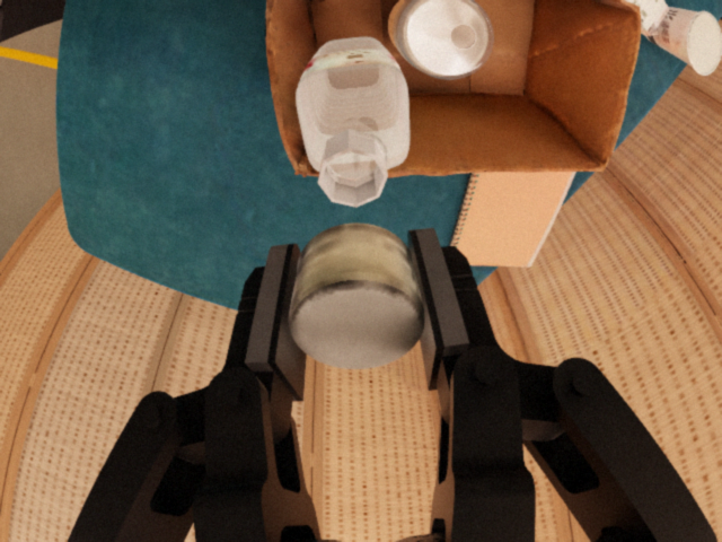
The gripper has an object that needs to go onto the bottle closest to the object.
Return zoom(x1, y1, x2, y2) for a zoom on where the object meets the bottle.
zoom(160, 110, 500, 450)
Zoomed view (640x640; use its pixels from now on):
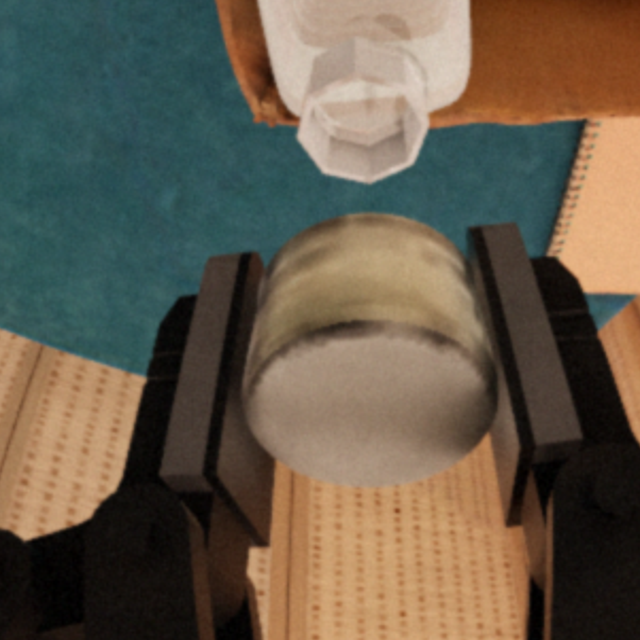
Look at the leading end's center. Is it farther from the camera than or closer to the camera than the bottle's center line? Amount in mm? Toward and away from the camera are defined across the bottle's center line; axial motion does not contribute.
2.4 mm farther
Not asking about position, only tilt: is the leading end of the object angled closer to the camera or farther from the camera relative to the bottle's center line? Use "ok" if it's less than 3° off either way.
Farther
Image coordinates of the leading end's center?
(368, 309)
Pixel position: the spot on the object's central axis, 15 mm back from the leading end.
(370, 382)
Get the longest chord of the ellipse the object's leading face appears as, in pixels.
222
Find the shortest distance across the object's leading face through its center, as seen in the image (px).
174
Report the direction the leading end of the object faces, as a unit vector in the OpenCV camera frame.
[-0.03, -0.61, 0.79]
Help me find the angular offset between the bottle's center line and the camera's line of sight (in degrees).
31
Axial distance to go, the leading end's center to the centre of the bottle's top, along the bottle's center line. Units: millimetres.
45.5 mm
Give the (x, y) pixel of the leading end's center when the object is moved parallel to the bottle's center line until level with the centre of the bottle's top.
(364, 140)
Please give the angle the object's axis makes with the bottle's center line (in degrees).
10
